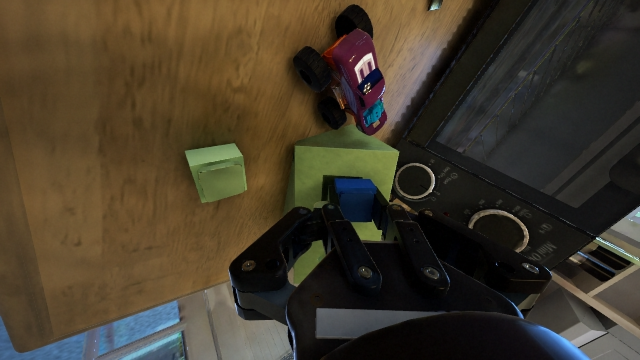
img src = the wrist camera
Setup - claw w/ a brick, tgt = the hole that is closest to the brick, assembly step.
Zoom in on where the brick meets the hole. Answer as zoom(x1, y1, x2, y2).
zoom(310, 150, 410, 250)
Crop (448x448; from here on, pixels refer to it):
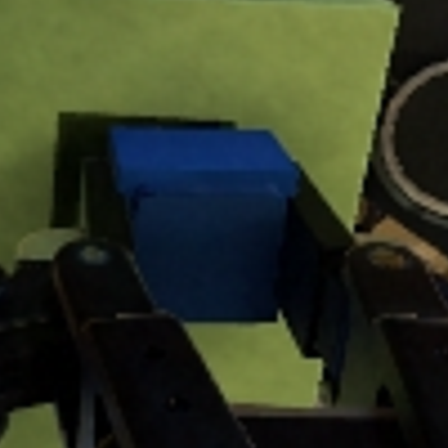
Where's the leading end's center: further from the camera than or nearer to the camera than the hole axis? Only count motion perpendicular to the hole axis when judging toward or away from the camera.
further
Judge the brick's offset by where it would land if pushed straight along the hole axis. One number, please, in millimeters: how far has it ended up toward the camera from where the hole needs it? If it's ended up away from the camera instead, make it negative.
-2.8 mm
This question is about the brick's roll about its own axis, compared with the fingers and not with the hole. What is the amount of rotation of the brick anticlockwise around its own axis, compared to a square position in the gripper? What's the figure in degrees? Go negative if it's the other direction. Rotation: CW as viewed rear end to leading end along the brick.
0
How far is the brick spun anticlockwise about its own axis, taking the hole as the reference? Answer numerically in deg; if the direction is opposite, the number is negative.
+2
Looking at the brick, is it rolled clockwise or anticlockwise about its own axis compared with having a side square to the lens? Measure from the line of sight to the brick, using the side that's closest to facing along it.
clockwise
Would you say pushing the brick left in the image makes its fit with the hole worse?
No
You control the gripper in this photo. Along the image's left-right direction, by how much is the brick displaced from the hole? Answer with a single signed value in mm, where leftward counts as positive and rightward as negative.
-8.6 mm
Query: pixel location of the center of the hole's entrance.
(138, 197)
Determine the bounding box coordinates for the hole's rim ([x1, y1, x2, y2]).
[47, 111, 237, 277]
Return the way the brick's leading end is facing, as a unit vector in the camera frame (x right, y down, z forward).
[-0.01, -0.37, 0.93]
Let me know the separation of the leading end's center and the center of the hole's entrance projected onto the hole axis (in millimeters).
1.5 mm
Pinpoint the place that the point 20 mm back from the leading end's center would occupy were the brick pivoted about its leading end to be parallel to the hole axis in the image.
(200, 249)
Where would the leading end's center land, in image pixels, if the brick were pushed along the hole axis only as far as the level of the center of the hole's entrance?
(182, 198)
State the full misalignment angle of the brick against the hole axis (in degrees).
1 degree
